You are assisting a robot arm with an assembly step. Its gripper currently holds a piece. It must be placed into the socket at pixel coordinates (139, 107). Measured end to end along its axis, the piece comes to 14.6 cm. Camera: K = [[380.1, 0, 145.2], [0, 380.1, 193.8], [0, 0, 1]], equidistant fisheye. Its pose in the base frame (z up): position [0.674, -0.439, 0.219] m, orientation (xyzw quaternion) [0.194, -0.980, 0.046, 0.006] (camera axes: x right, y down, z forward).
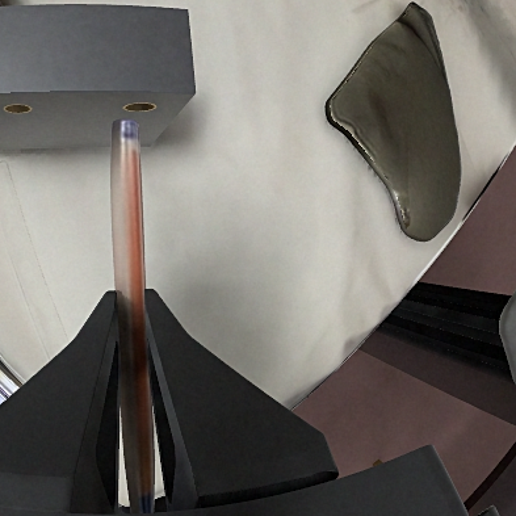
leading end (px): (125, 123)
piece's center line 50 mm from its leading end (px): (129, 271)
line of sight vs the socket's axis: 72°
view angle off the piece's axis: 64°
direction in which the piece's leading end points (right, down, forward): [-0.04, -0.97, 0.26]
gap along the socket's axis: 11.4 mm
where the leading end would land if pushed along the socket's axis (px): (124, 93)
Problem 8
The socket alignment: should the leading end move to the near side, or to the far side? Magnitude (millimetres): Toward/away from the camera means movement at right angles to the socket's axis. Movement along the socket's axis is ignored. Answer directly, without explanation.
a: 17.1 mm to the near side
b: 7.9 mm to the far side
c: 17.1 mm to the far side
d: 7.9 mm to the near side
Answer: c
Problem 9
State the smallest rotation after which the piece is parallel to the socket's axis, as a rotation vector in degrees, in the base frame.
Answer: [-9, -4, 0]
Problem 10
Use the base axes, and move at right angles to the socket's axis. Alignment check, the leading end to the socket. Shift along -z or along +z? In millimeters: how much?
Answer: -z, 17.1 mm
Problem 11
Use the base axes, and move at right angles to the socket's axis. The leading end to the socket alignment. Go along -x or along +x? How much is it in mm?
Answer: -x, 5.3 mm
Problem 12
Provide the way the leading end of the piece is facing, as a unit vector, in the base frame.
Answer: [0.41, -0.90, -0.17]
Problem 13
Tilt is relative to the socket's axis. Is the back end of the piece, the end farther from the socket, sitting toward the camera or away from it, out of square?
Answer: Toward the camera
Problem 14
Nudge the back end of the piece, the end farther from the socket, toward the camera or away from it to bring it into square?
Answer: Away from it
